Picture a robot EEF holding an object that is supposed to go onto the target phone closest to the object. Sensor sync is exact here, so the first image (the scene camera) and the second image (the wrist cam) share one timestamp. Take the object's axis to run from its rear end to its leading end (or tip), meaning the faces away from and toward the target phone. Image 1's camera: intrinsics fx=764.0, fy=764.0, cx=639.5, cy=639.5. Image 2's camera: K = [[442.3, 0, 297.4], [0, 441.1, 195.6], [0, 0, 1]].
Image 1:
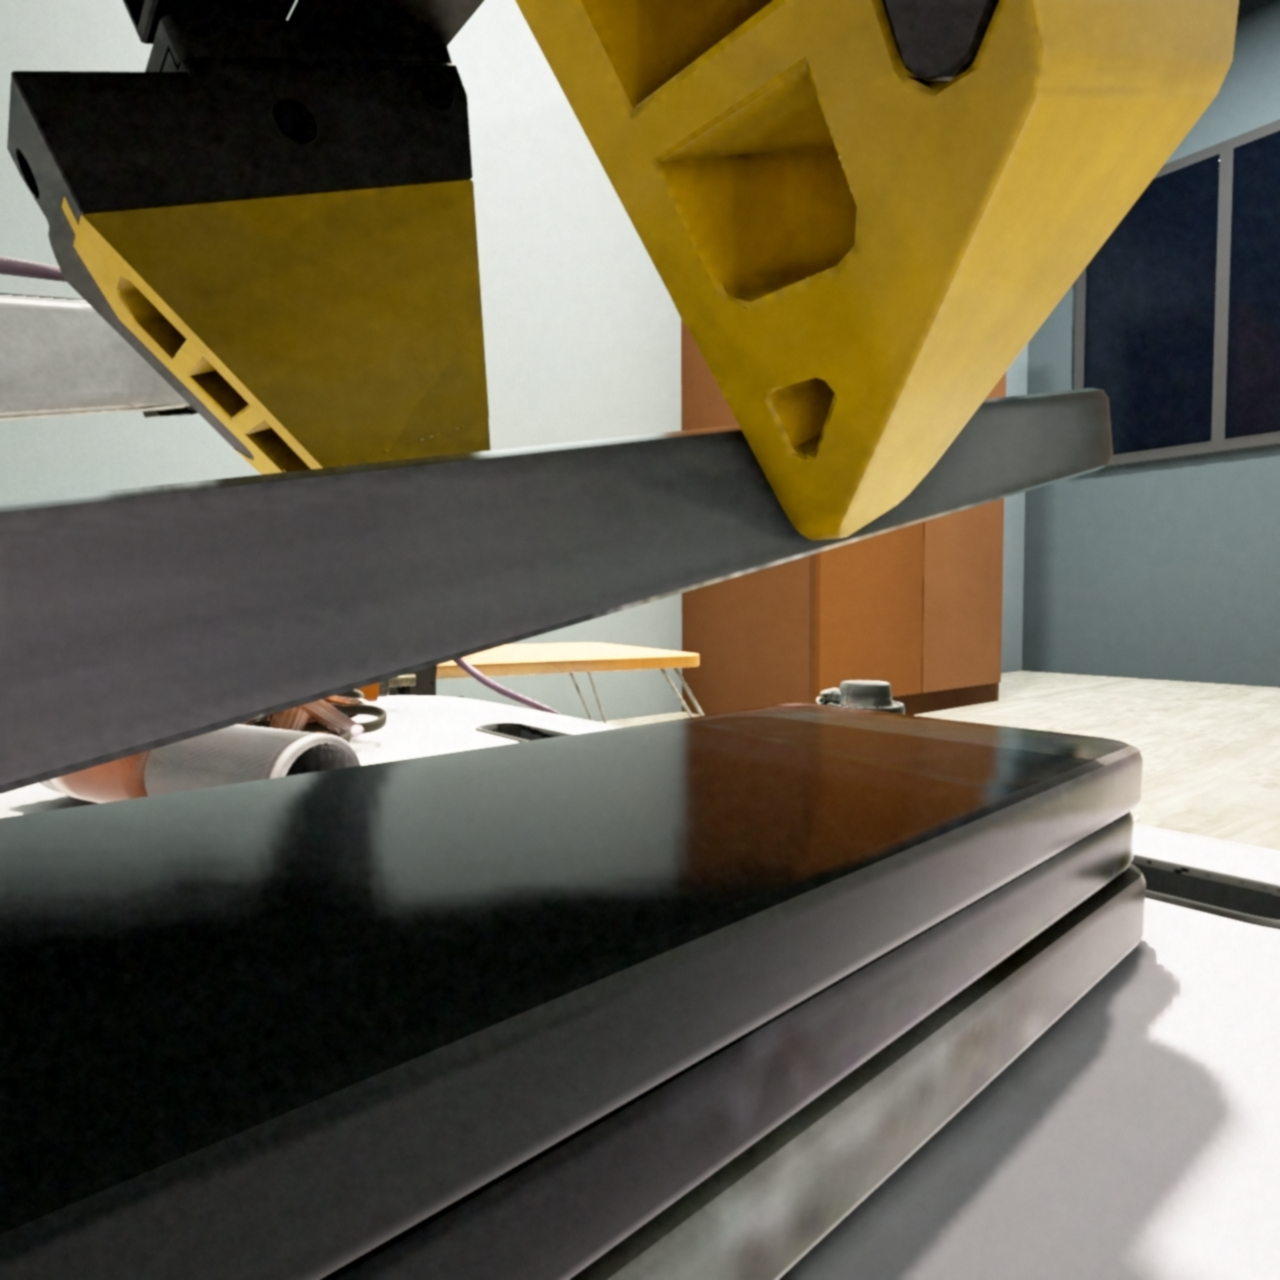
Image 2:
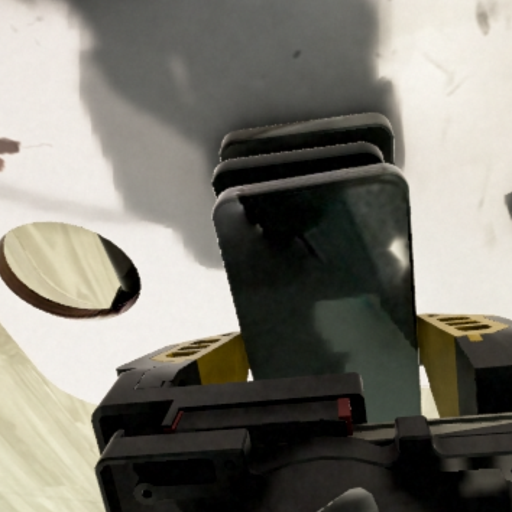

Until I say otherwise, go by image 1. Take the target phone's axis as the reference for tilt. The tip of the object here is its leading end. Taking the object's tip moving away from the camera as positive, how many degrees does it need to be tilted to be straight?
-7°
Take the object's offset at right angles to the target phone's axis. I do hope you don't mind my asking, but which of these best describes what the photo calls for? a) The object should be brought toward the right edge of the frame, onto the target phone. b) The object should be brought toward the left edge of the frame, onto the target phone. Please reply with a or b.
a
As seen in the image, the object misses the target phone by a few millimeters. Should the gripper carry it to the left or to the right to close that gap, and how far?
To the right, 6.2 mm
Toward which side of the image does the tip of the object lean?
Right
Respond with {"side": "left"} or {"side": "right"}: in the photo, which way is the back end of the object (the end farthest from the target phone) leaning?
{"side": "left"}
